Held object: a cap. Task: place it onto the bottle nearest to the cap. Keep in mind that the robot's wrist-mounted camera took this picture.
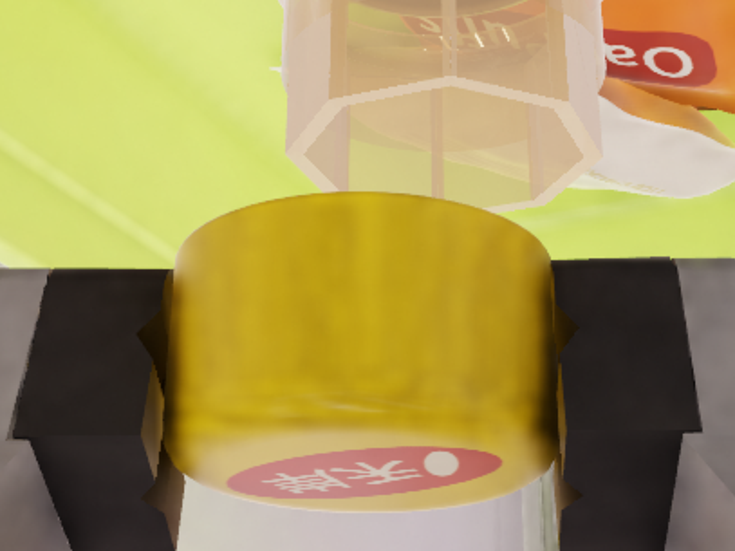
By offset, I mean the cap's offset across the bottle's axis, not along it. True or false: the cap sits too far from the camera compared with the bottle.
True
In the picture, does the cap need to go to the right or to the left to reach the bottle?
It needs to go to the right.
